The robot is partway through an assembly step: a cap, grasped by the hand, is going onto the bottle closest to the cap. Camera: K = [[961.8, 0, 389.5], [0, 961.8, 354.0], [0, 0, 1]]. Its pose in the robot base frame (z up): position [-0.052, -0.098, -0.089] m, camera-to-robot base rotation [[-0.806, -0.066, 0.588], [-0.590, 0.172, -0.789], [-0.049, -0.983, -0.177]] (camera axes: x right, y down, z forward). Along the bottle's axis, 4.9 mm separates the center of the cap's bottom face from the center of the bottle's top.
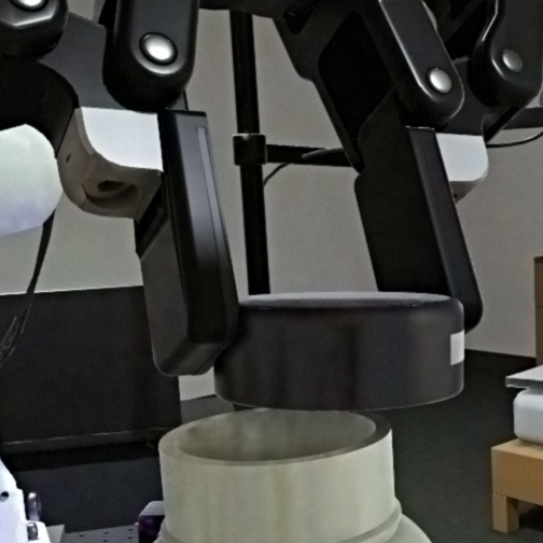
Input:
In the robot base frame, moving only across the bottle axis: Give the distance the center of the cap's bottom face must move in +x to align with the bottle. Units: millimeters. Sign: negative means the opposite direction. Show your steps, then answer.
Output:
Move right ≈ -10.4 mm, along [-0.75, -0.67, 0.00]
Move away from the camera ≈ -5.5 mm, along [0.67, -0.75, 0.00]
x: -10.4 × -0.75 + -5.5 × 0.67 = 4.1 mm
So: 4.1
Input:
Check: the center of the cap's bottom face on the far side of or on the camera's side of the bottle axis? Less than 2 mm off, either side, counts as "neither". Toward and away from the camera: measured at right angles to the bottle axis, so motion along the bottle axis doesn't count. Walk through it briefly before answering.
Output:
Lower end at (339, 389), bottle at (276, 432)
Gap along the axis ≈ 4.9 mm
Pushed straight on, it lands at (341, 419)
Its miss has a component of 8.4 px away from the camera
Scale that way ≈ 1.54 px/mm
Offset = 8.4 / 1.54 = 5.5 mm
So: far side
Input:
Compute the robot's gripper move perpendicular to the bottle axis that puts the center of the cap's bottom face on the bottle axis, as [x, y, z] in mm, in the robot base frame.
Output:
[4.1, 11.0, 0.0]
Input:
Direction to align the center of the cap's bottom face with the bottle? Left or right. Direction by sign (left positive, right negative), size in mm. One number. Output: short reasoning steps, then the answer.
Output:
Lower end at (339, 389), bottle at (276, 432)
Gap along the axis ≈ 4.9 mm
Pushed straight on, it lands at (341, 419)
Its miss has a component of 66.0 px right
Scale that way ≈ 6.32 px/mm
Offset = 66.0 / 6.32 = 10.4 mm
So: 10.4
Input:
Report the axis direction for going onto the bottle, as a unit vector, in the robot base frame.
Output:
[0.00, 0.00, -1.00]
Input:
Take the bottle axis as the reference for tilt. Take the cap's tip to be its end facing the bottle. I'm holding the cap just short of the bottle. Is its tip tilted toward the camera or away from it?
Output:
Toward the camera.
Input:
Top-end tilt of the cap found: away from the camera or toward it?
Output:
The top end is tilted 3° away from the camera.
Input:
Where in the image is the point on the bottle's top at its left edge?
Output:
(158, 440)
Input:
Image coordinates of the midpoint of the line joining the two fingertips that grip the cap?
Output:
(329, 358)
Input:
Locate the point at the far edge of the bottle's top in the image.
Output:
(278, 406)
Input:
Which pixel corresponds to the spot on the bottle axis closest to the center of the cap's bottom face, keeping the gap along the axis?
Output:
(274, 401)
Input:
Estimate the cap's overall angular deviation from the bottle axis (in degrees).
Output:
4 degrees
